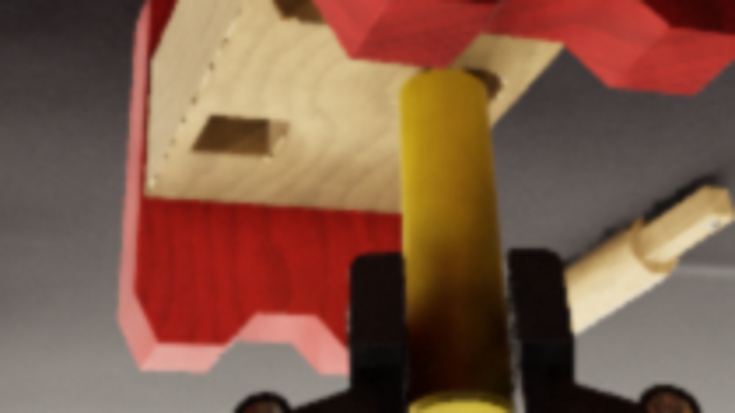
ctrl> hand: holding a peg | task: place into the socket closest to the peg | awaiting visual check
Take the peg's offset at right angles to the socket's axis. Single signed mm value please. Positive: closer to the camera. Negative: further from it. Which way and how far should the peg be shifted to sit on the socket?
-4.2

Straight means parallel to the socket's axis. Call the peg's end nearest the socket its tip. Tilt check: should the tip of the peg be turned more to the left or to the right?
left

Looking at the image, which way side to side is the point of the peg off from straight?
Right

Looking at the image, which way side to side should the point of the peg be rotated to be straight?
Left

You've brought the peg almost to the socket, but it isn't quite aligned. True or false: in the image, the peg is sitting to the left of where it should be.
True

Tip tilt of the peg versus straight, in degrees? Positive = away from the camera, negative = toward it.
+7°

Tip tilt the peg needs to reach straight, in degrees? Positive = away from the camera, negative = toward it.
-7°
